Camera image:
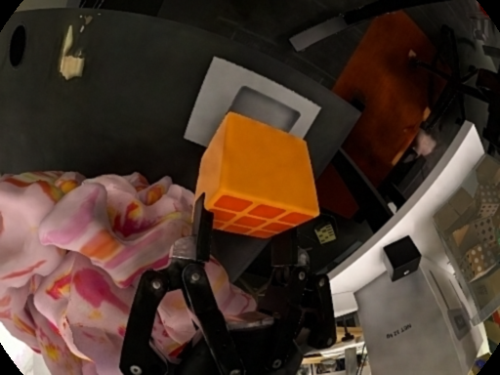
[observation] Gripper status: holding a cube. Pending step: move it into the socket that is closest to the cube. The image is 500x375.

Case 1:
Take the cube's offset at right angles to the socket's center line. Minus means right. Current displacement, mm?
4 mm

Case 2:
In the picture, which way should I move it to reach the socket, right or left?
right

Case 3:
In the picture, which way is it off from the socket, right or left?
left

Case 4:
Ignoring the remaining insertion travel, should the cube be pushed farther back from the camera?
No.

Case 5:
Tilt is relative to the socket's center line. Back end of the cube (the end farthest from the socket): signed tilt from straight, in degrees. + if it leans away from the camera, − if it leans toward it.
26°

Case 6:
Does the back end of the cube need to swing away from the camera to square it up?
No

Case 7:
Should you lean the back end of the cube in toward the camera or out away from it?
toward
